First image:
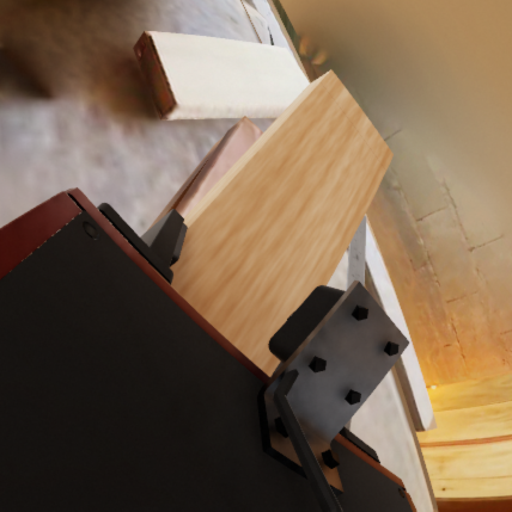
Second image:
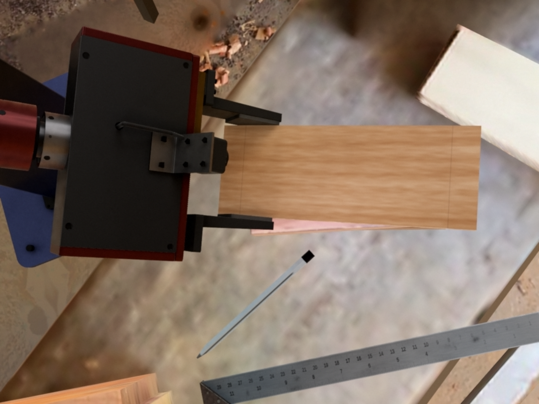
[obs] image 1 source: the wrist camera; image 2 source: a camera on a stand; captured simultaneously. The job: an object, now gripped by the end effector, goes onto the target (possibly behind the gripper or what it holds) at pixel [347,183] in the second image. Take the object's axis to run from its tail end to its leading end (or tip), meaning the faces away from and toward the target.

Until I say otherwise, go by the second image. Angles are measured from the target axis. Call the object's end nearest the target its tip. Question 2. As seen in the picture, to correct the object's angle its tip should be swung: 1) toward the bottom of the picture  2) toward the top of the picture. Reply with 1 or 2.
1
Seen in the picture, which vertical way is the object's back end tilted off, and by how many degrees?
Down, 3°
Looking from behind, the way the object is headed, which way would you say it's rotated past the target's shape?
Clockwise.
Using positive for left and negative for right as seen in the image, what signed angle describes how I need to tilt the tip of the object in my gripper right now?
10°
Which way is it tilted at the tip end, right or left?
right
